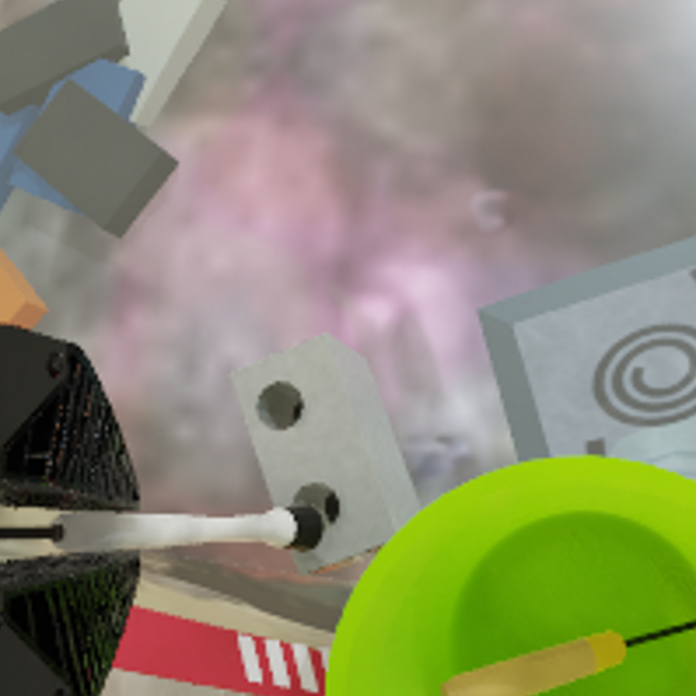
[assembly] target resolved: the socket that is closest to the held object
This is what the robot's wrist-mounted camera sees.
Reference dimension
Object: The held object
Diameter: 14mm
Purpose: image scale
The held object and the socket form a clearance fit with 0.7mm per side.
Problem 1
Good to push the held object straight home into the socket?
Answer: No. Swing the held object's rear end 15° closer to the camera, pivoting on its leading end. Shift the held object 5.9 mm up in the image and 2.2 mm farther from the camera. Then push it straight in.
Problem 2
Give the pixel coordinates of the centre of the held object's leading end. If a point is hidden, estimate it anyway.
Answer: [305, 527]
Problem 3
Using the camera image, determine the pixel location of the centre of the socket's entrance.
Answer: [315, 507]
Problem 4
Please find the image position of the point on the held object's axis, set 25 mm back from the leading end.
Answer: [254, 528]
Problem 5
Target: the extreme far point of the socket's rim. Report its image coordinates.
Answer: [291, 508]
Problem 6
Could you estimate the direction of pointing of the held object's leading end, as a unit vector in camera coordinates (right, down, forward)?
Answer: [0.39, 0.01, 0.92]
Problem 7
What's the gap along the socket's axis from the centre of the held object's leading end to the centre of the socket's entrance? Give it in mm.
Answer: Hard to tell from this far: roughly 1 to 31 mm. A closer look would help.
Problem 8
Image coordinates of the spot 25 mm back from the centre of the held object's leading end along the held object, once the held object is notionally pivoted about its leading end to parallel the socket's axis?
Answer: [275, 529]
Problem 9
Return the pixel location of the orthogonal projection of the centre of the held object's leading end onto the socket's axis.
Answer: [297, 507]
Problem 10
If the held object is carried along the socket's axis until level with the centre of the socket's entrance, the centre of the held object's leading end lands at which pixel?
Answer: [322, 526]
